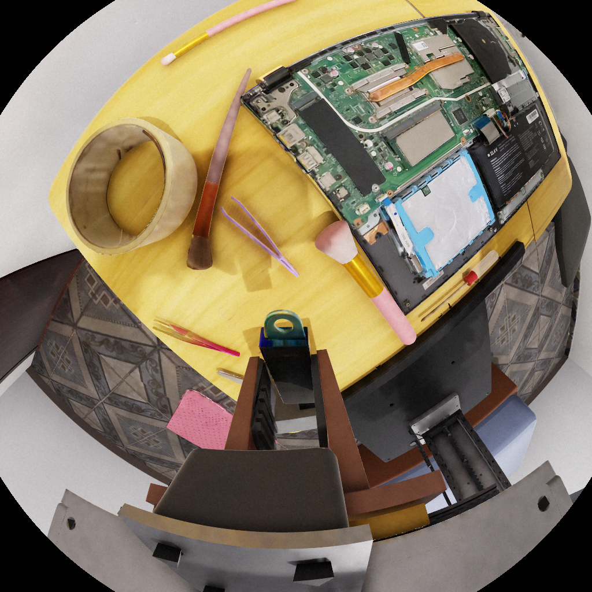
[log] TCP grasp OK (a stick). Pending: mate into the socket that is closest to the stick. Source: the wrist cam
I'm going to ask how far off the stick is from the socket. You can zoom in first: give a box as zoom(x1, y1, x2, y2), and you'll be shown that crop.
zoom(220, 310, 370, 460)
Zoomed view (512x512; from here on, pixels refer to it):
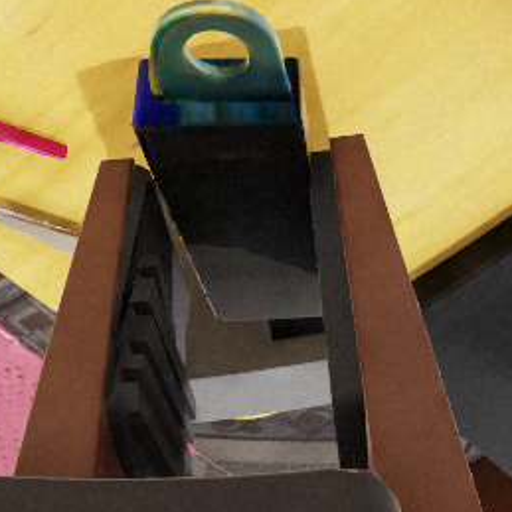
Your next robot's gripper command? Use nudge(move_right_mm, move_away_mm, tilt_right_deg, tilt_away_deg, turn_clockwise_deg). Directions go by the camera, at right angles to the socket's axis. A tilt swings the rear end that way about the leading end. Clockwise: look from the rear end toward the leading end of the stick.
nudge(5.9, 6.9, -1, -3, -7)
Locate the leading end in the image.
[272, 295]
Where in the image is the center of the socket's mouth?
[310, 311]
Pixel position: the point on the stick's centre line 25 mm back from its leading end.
[254, 220]
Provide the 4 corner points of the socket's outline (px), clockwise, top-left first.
[259, 297], [353, 281], [362, 325], [266, 342]
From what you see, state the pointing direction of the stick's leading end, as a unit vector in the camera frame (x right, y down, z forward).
[0.11, 0.75, 0.65]
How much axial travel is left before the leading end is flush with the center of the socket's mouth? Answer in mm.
30 mm
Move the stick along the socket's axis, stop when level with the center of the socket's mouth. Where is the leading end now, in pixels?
[288, 349]
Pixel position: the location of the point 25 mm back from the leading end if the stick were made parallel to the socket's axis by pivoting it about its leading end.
[254, 229]
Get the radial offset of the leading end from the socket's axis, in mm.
9
